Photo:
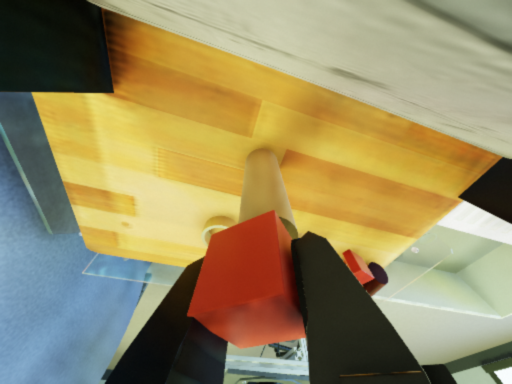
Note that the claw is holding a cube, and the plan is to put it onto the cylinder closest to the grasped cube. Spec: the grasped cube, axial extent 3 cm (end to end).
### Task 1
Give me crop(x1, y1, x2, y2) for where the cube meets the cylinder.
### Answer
crop(170, 190, 350, 370)
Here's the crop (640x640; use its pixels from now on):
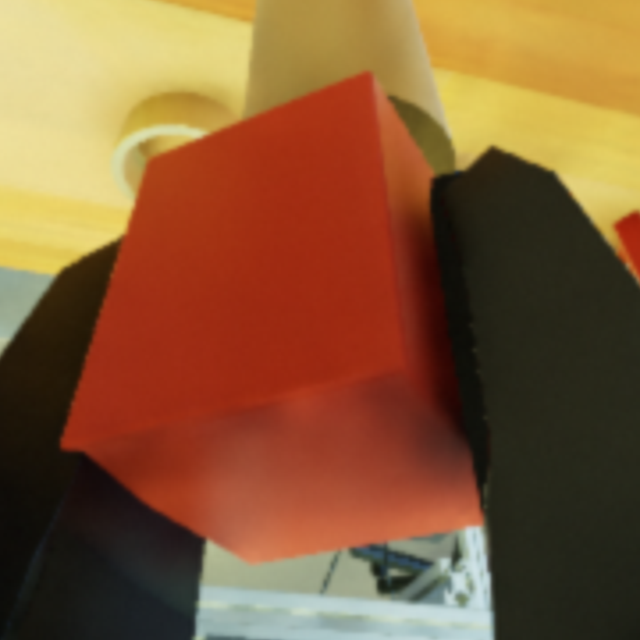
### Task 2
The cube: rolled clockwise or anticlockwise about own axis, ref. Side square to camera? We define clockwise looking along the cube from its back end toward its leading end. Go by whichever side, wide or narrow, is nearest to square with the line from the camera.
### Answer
Anticlockwise
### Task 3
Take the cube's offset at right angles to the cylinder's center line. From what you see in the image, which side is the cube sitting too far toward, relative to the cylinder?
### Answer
The left
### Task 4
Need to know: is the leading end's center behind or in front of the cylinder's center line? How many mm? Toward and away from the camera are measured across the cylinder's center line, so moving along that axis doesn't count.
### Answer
In front, 2.8 mm
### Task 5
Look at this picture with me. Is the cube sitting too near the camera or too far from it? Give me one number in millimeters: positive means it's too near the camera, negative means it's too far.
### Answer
+2.8 mm
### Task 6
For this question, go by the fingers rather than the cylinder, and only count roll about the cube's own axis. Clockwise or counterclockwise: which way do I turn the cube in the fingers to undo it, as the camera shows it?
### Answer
clockwise
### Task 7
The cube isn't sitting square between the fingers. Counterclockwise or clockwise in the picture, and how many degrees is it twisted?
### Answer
Counterclockwise, 10.5°
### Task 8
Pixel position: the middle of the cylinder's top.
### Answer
[346, 173]
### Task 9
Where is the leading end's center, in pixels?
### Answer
[313, 191]
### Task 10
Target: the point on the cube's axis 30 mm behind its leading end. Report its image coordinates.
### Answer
[312, 483]
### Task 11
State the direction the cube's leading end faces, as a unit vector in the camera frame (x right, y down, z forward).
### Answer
[0.01, -0.55, 0.84]
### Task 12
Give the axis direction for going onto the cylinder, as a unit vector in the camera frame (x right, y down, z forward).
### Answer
[-0.01, -0.54, 0.84]
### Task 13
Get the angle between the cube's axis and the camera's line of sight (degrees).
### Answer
50.1 degrees
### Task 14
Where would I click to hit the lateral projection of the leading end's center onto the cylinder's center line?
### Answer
[349, 204]
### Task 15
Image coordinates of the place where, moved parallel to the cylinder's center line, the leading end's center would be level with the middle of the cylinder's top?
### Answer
[312, 160]
